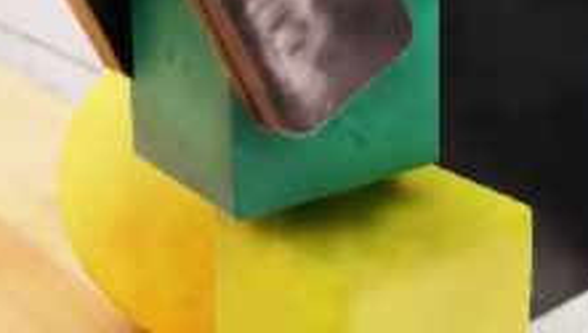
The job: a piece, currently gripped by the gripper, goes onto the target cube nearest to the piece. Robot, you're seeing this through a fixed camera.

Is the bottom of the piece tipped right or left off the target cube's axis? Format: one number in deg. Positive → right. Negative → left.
+0.7
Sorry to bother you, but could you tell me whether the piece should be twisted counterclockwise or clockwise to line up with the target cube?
Counterclockwise
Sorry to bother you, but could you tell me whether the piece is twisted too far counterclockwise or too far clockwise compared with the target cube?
Clockwise
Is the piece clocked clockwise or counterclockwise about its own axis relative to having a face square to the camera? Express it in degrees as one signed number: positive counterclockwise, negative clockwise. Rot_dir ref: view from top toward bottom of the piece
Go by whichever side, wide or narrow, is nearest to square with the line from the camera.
+29.6
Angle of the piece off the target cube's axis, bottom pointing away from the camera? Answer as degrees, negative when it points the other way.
-0.8
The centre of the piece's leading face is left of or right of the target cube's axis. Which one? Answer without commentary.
left
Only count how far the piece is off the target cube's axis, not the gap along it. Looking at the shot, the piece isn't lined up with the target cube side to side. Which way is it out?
Left
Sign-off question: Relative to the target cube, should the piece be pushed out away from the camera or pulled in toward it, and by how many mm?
In toward the camera, 8.9 mm
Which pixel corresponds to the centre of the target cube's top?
(375, 201)
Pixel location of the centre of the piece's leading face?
(284, 159)
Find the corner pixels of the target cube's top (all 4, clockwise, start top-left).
(211, 198), (394, 143), (537, 204), (349, 278)
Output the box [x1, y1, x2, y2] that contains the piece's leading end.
[130, 110, 440, 224]
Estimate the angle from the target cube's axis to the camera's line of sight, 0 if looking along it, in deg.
66.6°
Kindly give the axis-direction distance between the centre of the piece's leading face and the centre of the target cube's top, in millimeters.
2.6 mm
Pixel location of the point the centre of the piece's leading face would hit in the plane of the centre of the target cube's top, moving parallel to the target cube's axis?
(285, 178)
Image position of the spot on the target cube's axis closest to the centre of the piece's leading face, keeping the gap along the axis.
(375, 181)
